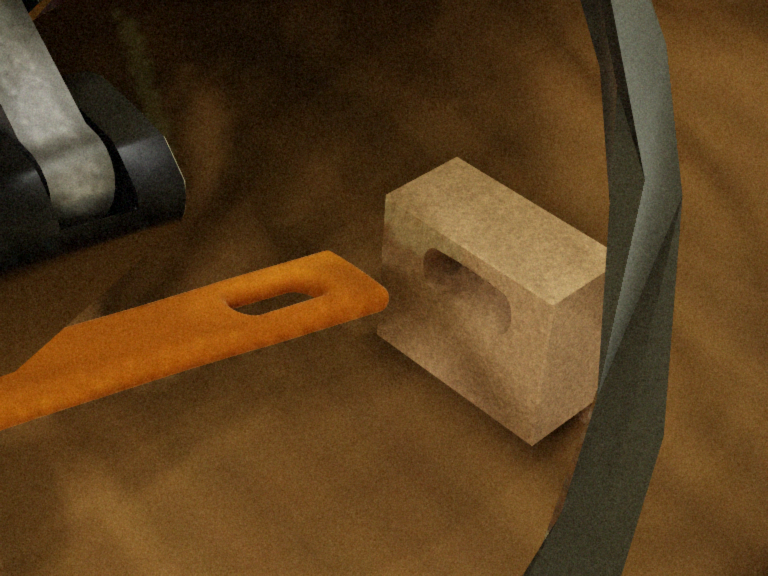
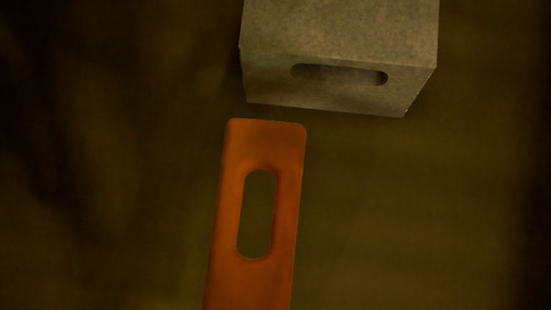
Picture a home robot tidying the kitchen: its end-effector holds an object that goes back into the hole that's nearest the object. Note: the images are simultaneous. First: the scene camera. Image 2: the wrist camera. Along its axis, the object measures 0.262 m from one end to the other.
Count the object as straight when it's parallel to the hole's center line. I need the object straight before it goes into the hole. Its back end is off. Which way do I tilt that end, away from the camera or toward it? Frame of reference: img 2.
Away from the camera.

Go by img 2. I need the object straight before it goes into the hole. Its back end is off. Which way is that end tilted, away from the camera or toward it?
Toward the camera.

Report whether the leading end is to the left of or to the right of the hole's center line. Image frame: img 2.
left

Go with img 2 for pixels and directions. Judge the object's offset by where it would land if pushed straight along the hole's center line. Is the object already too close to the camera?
Yes

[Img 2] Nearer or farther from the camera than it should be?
nearer
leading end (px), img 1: (359, 278)
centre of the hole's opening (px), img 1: (466, 289)
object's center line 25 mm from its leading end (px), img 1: (283, 299)
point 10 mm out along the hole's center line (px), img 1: (436, 307)
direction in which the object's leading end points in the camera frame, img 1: [0.67, -0.20, 0.72]
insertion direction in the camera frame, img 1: [0.72, -0.42, 0.56]
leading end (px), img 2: (266, 122)
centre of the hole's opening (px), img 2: (338, 74)
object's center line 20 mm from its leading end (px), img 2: (259, 185)
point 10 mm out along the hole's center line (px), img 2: (336, 107)
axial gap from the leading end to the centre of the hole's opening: 17 mm
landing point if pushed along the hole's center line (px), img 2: (273, 67)
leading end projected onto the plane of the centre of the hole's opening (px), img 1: (409, 249)

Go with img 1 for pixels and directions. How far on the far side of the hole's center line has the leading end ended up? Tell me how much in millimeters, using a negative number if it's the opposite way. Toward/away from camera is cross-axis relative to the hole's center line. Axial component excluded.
+12

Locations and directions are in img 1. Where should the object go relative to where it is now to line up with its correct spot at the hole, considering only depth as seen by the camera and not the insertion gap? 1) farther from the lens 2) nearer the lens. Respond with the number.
2
